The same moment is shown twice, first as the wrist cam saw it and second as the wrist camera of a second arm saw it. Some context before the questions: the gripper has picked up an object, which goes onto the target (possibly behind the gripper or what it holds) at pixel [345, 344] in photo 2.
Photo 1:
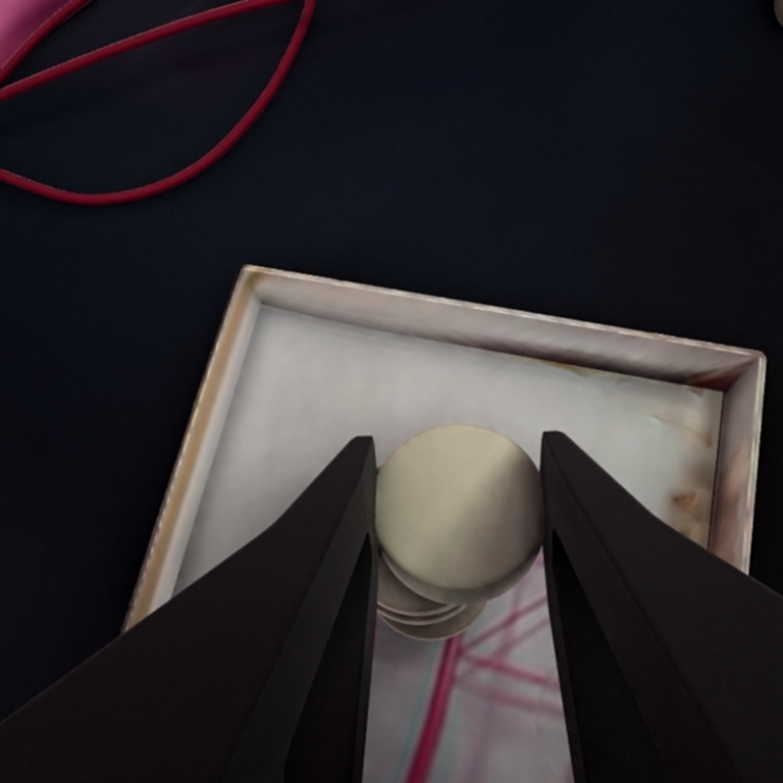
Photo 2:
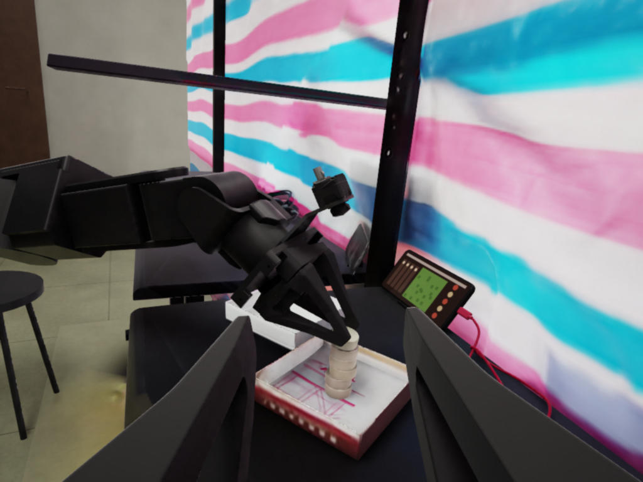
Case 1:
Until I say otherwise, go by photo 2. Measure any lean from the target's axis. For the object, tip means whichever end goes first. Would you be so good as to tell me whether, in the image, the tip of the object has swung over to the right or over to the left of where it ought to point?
It has swung 9.2° over to the left.
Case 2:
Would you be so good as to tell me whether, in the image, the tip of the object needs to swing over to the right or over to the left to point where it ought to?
It needs to swing 9.2° over to the right.
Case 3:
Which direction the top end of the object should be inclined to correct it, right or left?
It should be inclined to the left.
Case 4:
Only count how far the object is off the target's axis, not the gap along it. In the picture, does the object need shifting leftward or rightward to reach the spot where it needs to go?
It needs shifting rightward.
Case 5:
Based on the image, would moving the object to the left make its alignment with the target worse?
Yes
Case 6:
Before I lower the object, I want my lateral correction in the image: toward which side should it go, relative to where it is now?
The right.
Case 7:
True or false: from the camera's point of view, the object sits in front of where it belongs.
True
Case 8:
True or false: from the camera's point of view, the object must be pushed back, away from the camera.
True
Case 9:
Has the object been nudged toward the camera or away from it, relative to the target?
Toward it
